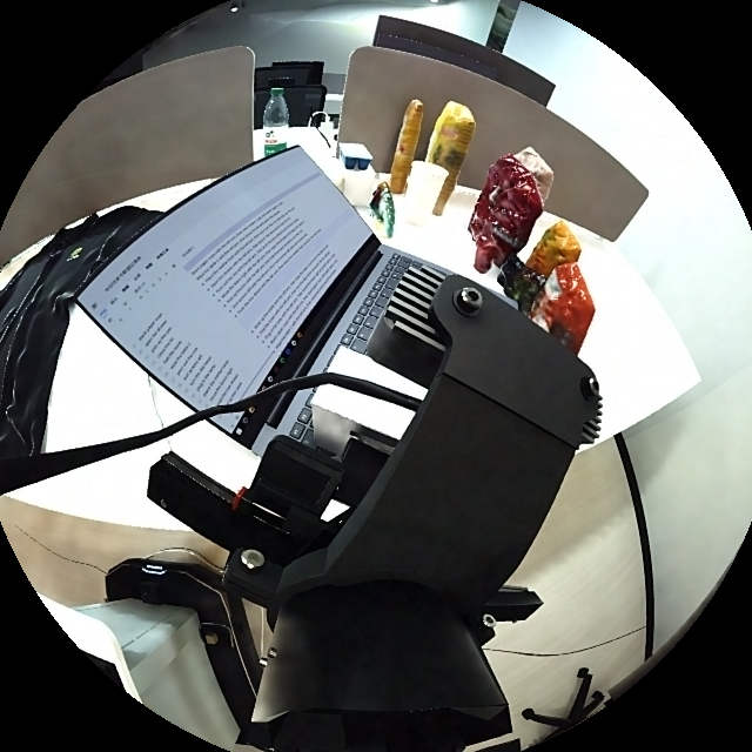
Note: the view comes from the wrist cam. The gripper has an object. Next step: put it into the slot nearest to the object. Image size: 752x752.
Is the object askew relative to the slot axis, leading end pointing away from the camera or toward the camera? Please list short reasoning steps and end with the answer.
If it were straight, the object would be seen about 74° from end-on
It's seen about 67° from end-on
Its rear end leans 74 - 67 = 7° toward the camera, so its leading end points away from the camera
So: away
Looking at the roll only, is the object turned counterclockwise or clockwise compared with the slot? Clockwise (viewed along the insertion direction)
clockwise
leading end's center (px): (375, 450)
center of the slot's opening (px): (378, 444)
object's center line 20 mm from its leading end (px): (365, 478)
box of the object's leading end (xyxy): [347, 435, 404, 464]
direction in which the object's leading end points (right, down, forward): [0.31, -0.73, 0.61]
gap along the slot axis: 3.5 mm
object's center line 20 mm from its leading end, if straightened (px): (364, 479)
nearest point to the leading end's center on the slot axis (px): (376, 449)
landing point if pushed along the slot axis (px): (377, 446)
